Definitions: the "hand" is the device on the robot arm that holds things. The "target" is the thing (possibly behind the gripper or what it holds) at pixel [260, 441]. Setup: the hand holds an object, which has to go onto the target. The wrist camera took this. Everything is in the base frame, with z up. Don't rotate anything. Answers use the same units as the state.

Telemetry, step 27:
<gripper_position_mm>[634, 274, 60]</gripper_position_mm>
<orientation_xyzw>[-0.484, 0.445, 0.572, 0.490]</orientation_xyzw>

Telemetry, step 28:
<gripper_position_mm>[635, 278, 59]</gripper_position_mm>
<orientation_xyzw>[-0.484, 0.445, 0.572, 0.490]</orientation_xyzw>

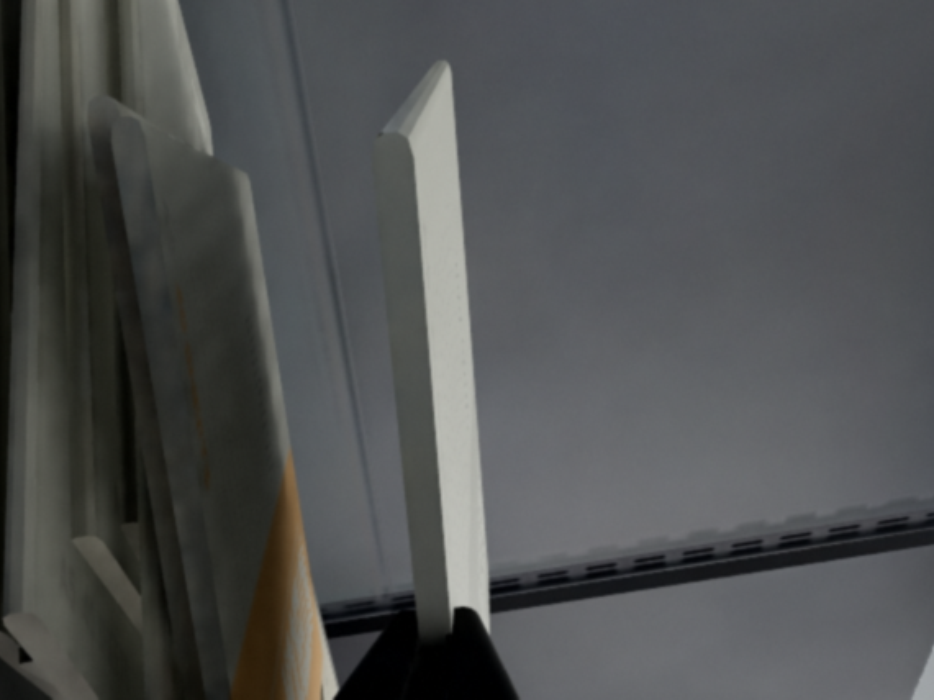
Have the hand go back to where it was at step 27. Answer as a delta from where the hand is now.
[-1, -4, 1]

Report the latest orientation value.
[-0.484, 0.445, 0.572, 0.490]
